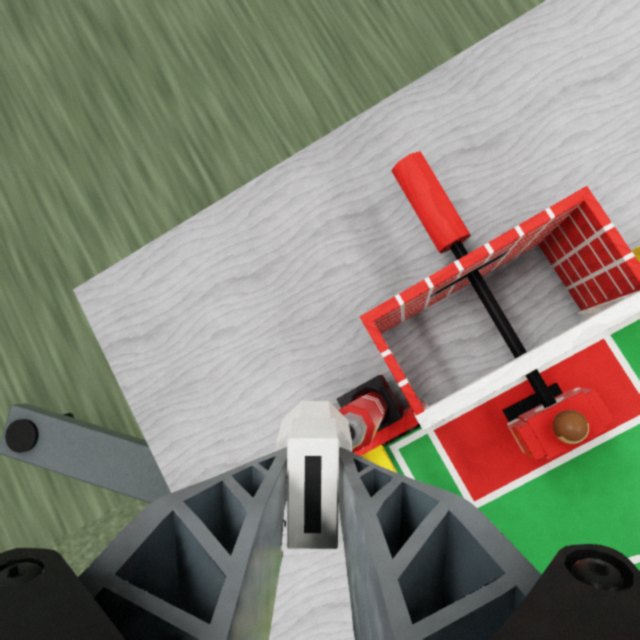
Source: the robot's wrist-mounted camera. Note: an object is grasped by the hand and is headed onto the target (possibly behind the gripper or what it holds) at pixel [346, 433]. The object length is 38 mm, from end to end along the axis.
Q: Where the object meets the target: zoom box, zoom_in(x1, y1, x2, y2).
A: zoom_in(250, 340, 390, 480)
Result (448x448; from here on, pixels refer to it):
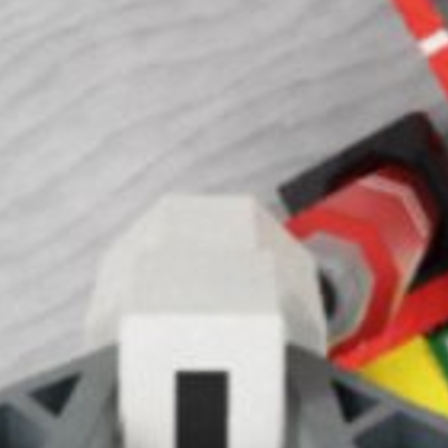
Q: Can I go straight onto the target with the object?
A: Not yet. Tilt the object's tail end 9 degrees left and 10 degrees up in the image, pivoting on its leading end. Move the object 7.5 mm right. Then slide it straight on.
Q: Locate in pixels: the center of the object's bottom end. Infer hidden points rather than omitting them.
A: (208, 298)
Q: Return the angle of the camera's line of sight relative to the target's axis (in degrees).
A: 9 degrees
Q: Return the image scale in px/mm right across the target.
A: 13.0
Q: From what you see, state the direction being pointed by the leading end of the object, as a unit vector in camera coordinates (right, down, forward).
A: [0.00, -0.08, 1.00]
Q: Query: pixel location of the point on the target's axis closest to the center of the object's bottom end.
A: (306, 302)
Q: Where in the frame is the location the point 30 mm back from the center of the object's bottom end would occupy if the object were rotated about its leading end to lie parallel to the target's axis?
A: (126, 352)
